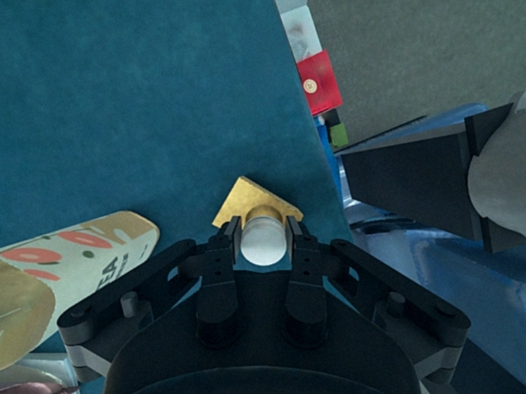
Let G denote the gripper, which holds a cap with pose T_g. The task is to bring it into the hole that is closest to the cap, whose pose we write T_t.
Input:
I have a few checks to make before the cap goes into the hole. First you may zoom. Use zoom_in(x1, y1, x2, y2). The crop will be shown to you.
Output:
zoom_in(230, 190, 330, 290)
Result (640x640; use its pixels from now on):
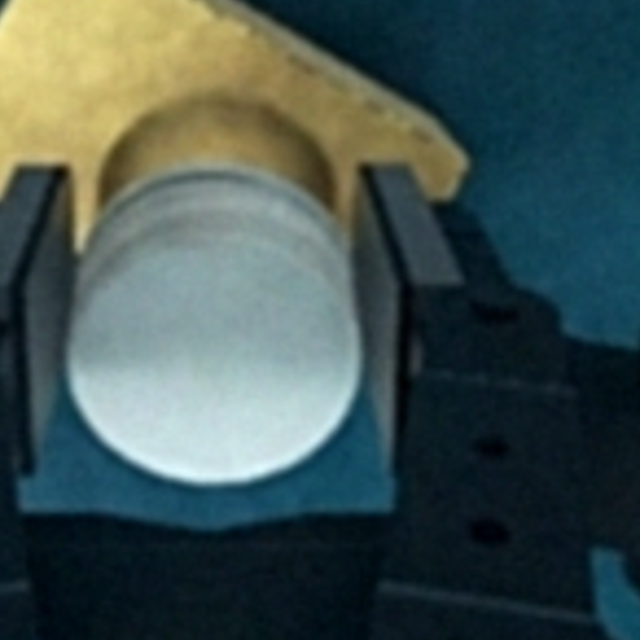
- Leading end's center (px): (214, 284)
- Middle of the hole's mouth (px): (215, 213)
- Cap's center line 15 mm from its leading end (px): (213, 350)
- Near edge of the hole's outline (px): (217, 90)
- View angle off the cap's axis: 32 degrees
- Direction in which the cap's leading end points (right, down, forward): [0.00, -0.36, 0.93]
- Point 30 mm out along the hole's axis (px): (214, 275)
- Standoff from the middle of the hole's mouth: 35 mm
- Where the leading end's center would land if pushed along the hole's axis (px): (215, 210)
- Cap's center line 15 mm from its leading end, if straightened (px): (213, 327)
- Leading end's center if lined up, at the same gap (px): (214, 288)

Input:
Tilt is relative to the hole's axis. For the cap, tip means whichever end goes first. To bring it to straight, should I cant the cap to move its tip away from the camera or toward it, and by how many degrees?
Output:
Tip away from the camera, 12°

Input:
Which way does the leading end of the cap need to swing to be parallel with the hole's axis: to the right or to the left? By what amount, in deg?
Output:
0 degrees
